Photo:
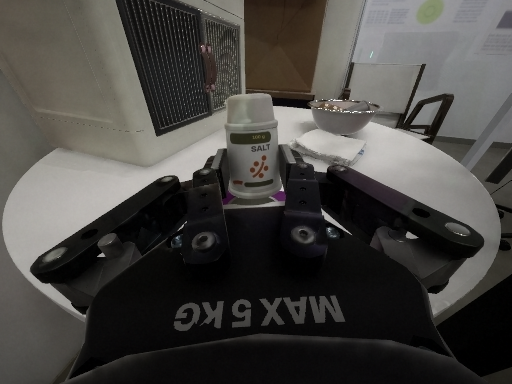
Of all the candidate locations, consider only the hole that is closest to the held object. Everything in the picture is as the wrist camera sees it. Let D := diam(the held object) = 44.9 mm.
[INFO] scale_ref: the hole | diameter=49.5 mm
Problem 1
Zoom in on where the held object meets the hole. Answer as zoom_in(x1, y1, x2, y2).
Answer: zoom_in(100, 10, 360, 270)
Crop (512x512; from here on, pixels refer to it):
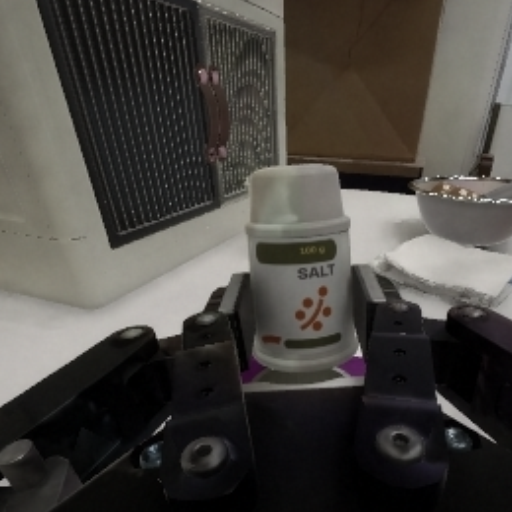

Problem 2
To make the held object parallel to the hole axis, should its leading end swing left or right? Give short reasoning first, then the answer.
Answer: Leading end at [305, 348]
50 mm back along its center line: [297, 223]
If it were straight, that would be at [308, 227]
The difference has a component of 10.6 px left
At about 2.83 px/mm, that's 10.6 / 2.83 = 3.7 mm
Its upper end leans asin(3.7 / 50) = 4° that way, so its leading end points right
=> Left

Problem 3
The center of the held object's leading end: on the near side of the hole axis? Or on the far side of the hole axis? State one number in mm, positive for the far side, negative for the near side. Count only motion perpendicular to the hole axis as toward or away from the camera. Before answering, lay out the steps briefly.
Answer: Leading end at [305, 348], hole at [303, 393]
Gap along the axis ≈ 28.6 mm
Pushed straight in, it lands at [304, 399]
Its miss has a component of 5.9 px to the near side
Scale that way ≈ 1.39 px/mm
Offset = 5.9 / 1.39 = 4.2 mm
=> -4.2

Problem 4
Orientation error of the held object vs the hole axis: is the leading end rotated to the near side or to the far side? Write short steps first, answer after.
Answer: If it were straight, the held object would be seen about 56° from end-on
It's seen about 65° from end-on
Its upper end leans 65 - 56 = 9° to the far side, so its leading end points to the near side
=> Near side

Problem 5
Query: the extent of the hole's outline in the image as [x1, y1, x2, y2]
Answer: [252, 362, 355, 431]

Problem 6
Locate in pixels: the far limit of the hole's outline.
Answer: [304, 362]

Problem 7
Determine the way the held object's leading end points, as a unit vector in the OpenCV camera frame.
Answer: [0.05, 0.89, 0.44]

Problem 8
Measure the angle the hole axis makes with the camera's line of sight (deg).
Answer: 49

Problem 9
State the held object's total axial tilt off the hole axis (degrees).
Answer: 10
